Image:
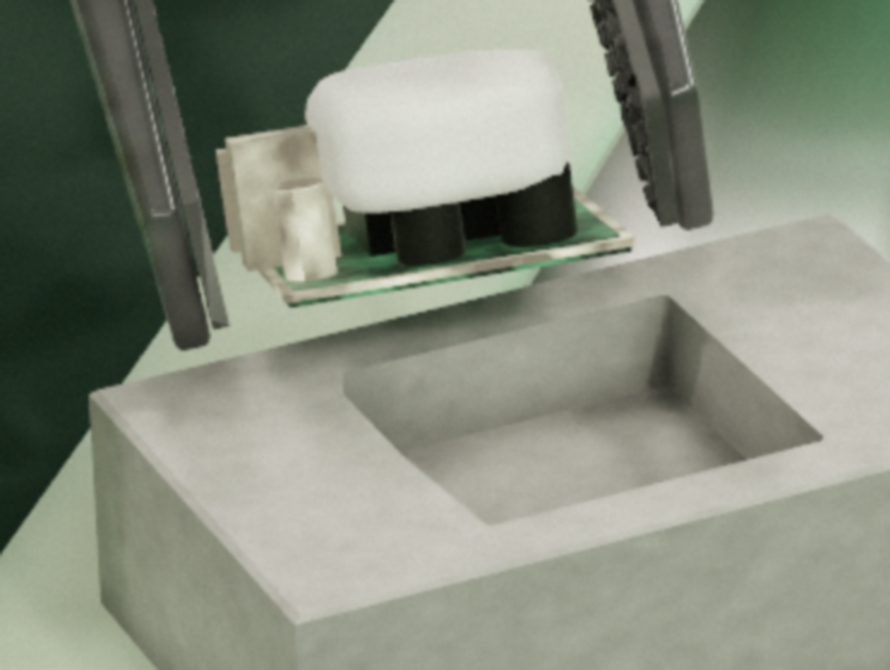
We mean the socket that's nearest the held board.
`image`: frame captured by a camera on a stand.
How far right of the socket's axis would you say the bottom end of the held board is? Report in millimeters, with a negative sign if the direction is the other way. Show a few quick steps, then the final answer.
Bottom at (427, 253), socket at (574, 407)
Gap along the axis ≈ 7.9 mm
Pushed straight in, it lands at (429, 312)
Its miss has a component of 143.1 px left
Scale that way ≈ 8.64 px/mm
Offset = 143.1 / 8.64 = 16.6 mm
Final answer: -16.6
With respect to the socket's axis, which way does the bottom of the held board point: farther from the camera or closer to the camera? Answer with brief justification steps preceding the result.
If it were straight, the held board would be seen about 62° from end-on
It's seen about 79° from end-on
Its back end leans 79 - 62 = 17° farther from the camera, so its bottom points closer to the camera
Final answer: Closer
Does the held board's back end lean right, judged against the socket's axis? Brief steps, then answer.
Bottom at (427, 253)
20 mm back along its center line: (404, 85)
If it were straight, that would be at (423, 99)
The difference has a component of 19.2 px left
At about 8.65 px/mm, that's 19.2 / 8.65 = 2.2 mm
Its back end leans asin(2.2 / 20) = 6° that way, so its bottom points right
Final answer: No
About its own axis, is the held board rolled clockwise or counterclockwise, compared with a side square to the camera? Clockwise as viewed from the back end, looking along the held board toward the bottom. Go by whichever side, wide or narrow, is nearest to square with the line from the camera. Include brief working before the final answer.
Across its bottom, its midline runs from (249, 282) to (604, 224)
Square to the camera, that would run from (247, 277) to (607, 228)
So it's rolled about 8° counterclockwise
Final answer: Counterclockwise
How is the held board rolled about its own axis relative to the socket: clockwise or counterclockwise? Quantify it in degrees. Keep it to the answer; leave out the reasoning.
Clockwise, 14°
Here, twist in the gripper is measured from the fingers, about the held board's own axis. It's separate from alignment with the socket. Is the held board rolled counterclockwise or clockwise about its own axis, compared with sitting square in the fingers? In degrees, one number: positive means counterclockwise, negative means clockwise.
6
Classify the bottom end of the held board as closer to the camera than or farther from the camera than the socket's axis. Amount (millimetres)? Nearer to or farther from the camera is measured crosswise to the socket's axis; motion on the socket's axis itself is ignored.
Farther, 23.7 mm
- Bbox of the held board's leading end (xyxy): [226, 198, 637, 312]
